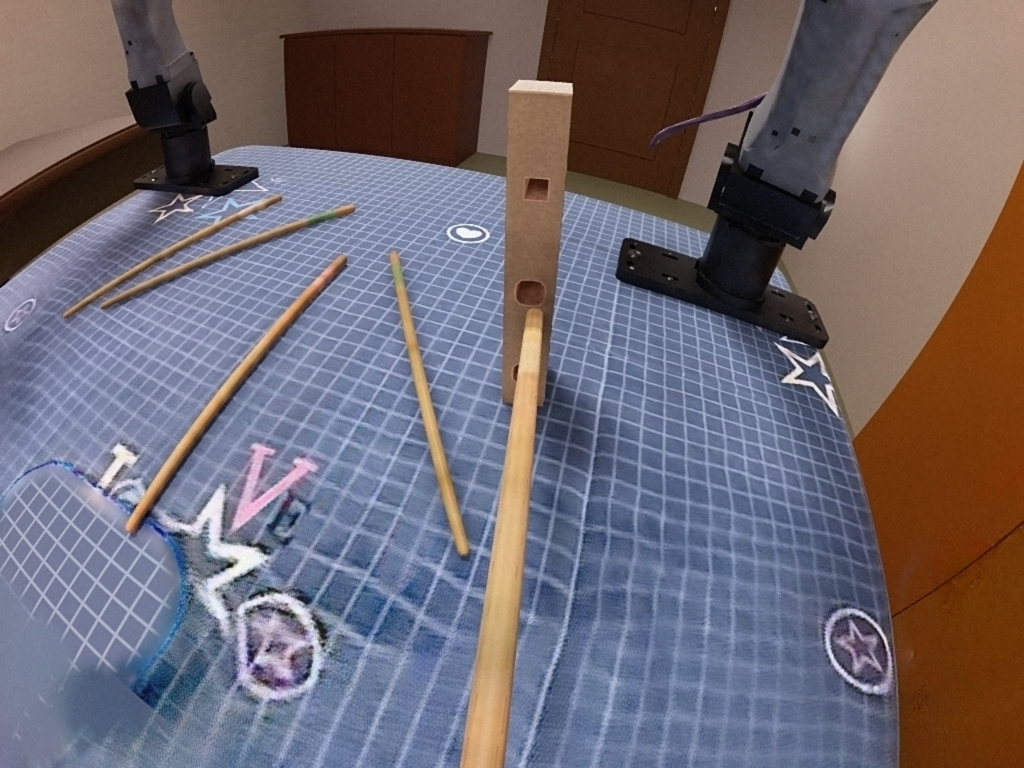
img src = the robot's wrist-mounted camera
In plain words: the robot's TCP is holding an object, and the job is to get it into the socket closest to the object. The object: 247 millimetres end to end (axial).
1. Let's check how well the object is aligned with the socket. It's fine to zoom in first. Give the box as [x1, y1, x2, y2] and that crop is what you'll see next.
[460, 250, 590, 380]
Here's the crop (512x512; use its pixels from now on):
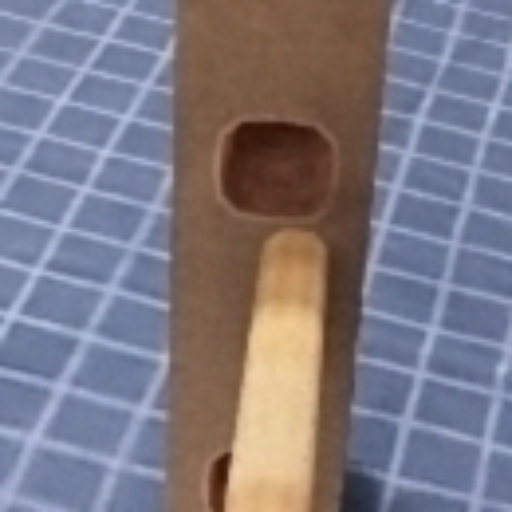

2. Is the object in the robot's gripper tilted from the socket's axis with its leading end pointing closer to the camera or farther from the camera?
farther

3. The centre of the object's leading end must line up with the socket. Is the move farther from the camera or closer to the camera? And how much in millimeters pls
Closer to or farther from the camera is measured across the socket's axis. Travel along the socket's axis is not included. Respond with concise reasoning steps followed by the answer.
Leading end at [295, 253], socket at [276, 170]
Gap along the axis ≈ 16.2 mm
Pushed straight in, it lands at [306, 171]
Its miss has a component of 3.5 px closer to the camera
Scale that way ≈ 7.52 px/mm
Offset = 3.5 / 7.52 = 0.5 mm
=> 0.5 mm farther
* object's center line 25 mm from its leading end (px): [284, 360]
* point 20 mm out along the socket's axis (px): [261, 273]
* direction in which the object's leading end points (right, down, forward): [0.09, -0.53, 0.84]
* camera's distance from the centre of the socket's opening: 20.5 cm
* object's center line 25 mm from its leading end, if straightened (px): [276, 404]
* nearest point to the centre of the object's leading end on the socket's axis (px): [264, 252]
